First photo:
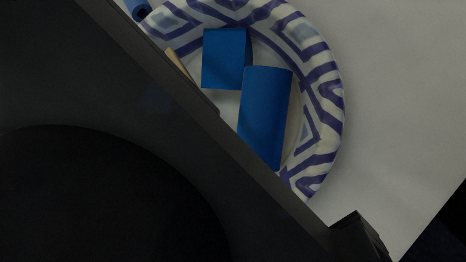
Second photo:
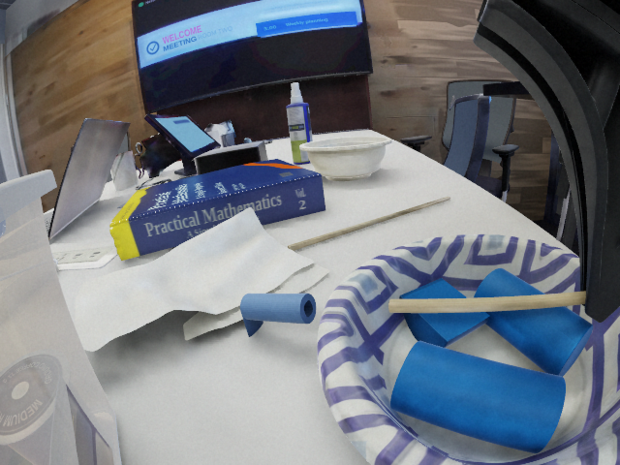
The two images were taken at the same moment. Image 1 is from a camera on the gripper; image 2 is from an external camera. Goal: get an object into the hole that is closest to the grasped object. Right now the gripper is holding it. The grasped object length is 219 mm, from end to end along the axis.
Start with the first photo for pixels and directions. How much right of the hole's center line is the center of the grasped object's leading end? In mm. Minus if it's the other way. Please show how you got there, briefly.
Leading end at (168, 50), hole at (142, 13)
Gap along the axis ≈ 39.6 mm
Pushed straight in, it lands at (145, 11)
Its miss has a component of 3.6 px right
Scale that way ≈ 1.46 px/mm
Offset = 3.6 / 1.46 = 2.5 mm
So: 2.5
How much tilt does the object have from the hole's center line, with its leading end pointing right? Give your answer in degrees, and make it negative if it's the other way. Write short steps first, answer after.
Leading end at (168, 50)
10 mm back along its center line: (175, 61)
If it were straight, that would be at (175, 61)
The difference has a component of 0.6 px right
At about 1.61 px/mm, that's 0.6 / 1.61 = 0.4 mm
Its tail end leans asin(0.4 / 10) = 2° that way, so its leading end points left
So: -2
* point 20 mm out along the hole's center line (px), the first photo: (153, 32)
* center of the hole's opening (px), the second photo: (308, 308)
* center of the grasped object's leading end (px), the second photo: (389, 305)
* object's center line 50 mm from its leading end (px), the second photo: (507, 303)
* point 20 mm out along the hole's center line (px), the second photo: (346, 309)
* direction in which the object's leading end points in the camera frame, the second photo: [-0.87, 0.06, 0.48]
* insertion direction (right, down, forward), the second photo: [-0.85, 0.12, 0.52]
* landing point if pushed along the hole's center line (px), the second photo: (310, 306)
